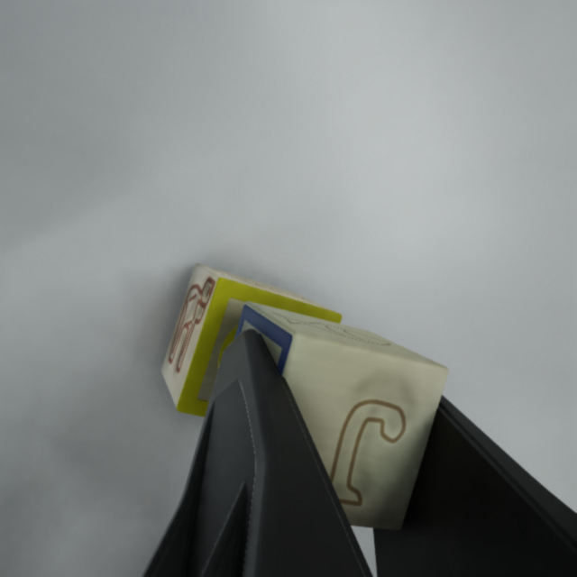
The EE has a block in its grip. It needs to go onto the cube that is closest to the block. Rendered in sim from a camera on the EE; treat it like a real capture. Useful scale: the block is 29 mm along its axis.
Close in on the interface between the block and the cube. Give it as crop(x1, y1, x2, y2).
crop(80, 190, 410, 520)
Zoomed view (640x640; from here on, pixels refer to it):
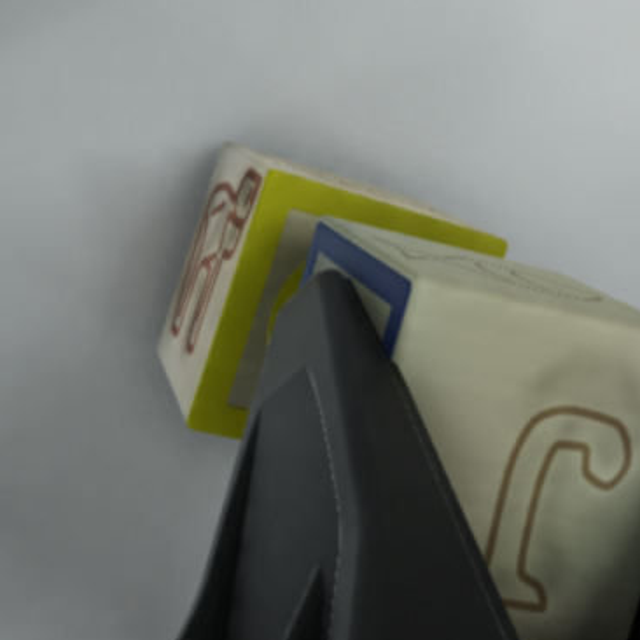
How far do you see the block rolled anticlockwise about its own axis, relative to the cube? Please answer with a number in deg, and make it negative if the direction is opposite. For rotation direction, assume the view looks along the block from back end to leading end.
2
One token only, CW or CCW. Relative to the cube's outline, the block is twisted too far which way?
CCW
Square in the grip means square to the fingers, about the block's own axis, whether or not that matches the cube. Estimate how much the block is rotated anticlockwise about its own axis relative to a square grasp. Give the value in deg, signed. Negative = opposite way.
0
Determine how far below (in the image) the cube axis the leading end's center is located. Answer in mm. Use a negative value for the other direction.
3
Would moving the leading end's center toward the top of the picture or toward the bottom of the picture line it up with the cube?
up
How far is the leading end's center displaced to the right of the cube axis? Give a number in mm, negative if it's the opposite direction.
4
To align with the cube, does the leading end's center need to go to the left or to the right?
left
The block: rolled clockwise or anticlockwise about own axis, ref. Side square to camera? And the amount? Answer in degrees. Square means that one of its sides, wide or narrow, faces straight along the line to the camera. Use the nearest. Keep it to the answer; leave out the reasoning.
anticlockwise, 28°
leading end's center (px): (408, 375)
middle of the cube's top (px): (353, 331)
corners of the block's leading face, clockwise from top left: (317, 212), (563, 272), (490, 523), (240, 485)
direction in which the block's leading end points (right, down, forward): [-0.33, -0.15, 0.93]
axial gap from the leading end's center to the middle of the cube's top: 7 mm
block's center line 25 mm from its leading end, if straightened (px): (501, 463)
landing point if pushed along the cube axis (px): (388, 356)
